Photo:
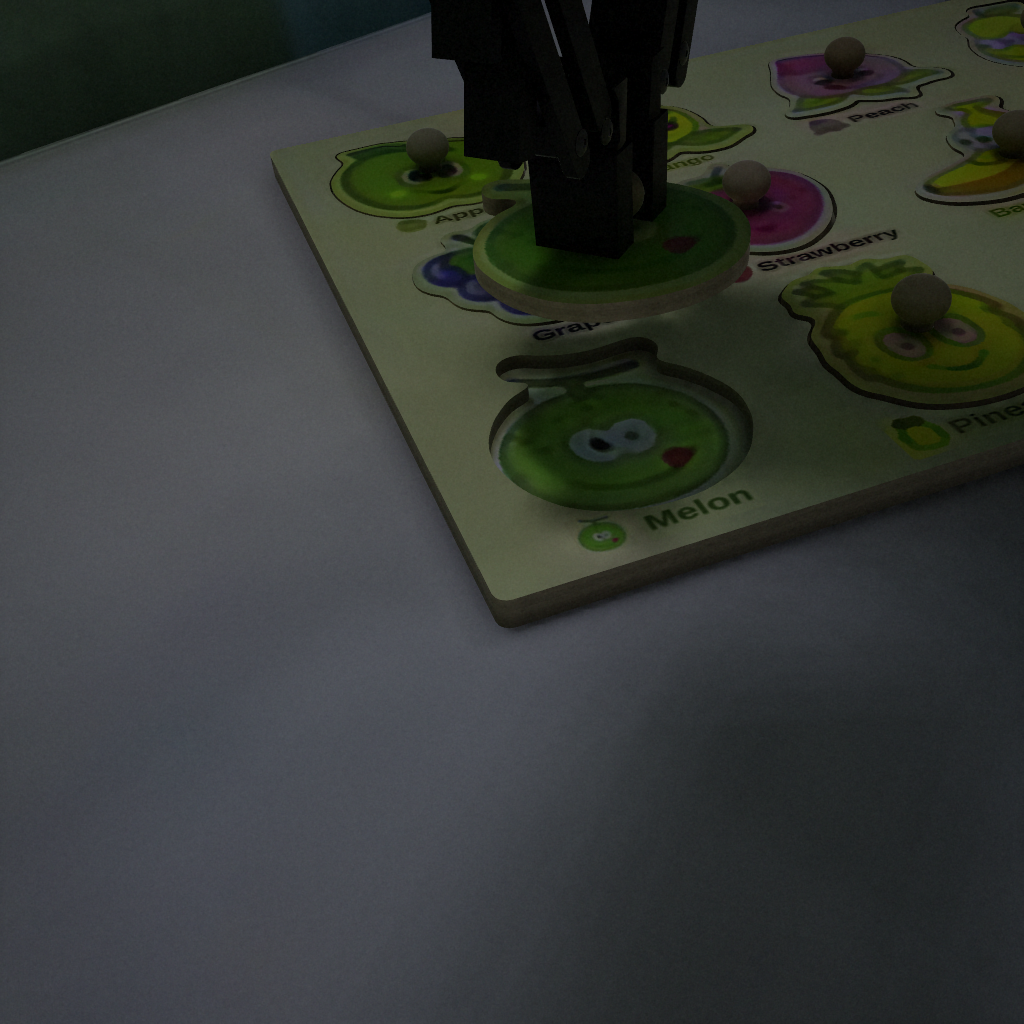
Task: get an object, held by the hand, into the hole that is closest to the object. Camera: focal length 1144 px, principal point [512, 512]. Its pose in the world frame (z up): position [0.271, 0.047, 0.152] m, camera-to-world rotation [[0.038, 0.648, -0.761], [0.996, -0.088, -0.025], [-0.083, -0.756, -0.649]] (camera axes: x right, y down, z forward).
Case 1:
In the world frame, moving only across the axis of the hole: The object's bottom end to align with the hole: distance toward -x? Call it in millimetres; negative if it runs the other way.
-10.3

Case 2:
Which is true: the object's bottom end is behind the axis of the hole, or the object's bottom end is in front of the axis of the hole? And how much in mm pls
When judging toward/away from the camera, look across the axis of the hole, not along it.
behind, 10.3 mm

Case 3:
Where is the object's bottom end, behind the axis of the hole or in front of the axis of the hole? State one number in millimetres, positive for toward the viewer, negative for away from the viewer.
-10.3

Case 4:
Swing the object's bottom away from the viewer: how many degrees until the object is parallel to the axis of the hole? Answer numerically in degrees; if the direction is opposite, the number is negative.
+1

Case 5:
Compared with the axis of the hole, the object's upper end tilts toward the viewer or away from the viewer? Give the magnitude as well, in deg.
away, 1°

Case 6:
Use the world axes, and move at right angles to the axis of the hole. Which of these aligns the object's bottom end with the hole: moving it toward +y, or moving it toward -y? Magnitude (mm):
+y, 0.1 mm

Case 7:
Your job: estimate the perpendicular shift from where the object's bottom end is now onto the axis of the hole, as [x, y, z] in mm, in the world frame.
[10.3, 0.1, 0.0]

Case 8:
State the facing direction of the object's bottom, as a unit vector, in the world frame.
[0.01, 0.00, -1.00]

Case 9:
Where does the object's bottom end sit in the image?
[596, 241]

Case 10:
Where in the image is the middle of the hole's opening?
[606, 413]

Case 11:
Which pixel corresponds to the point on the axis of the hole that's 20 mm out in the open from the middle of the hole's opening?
[604, 333]

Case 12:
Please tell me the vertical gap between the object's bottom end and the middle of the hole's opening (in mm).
35.1 mm

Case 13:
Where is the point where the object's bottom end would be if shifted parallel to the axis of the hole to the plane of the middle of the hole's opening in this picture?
[601, 386]

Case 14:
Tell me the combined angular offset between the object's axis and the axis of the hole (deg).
1°
